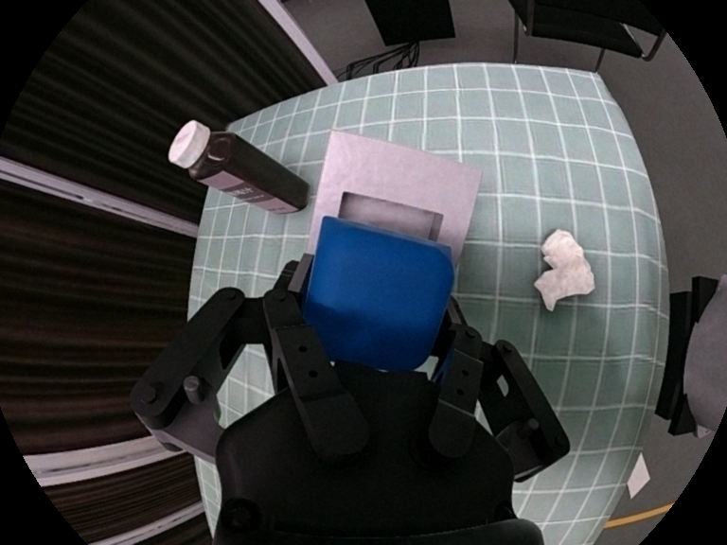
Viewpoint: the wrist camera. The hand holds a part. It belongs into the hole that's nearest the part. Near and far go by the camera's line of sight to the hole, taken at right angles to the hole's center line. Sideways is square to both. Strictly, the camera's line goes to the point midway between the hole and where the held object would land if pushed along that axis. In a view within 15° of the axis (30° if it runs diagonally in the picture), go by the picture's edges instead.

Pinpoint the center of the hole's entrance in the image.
[383, 252]
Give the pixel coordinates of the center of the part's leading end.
[368, 278]
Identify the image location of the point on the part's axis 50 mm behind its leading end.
[378, 305]
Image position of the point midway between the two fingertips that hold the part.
[371, 284]
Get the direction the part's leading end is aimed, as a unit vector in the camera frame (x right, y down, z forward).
[-0.07, -0.20, 0.98]
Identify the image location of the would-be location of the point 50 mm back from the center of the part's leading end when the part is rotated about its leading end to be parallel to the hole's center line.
[379, 320]
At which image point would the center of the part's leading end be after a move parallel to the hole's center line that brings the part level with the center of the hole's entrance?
[365, 268]
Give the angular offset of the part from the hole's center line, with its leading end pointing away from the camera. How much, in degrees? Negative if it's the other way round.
8
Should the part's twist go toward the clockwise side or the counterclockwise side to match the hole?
counterclockwise
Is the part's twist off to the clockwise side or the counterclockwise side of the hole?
clockwise
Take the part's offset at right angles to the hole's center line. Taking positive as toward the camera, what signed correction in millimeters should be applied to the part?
+6 mm
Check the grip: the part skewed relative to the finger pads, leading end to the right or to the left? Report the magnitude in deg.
0 degrees
